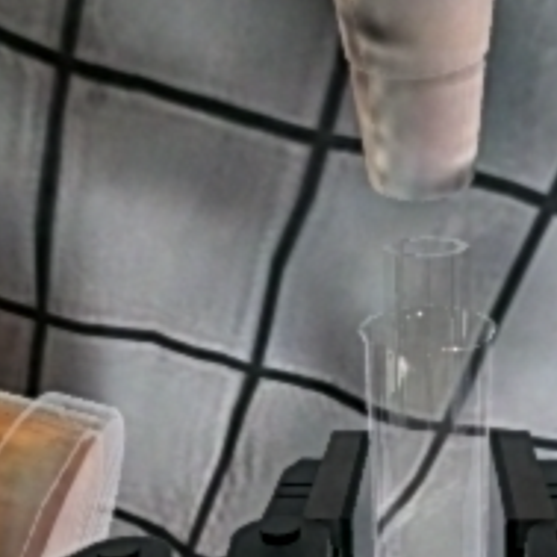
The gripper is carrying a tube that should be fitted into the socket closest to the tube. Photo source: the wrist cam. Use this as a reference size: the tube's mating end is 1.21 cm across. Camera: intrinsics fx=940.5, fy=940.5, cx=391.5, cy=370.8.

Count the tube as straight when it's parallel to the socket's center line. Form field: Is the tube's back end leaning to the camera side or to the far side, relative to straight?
The back end leans 17° to the camera side.
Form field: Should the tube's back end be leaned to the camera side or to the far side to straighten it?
The back end should be leaned 17° to the far side.
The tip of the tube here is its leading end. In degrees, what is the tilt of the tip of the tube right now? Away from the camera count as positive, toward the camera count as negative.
+17°
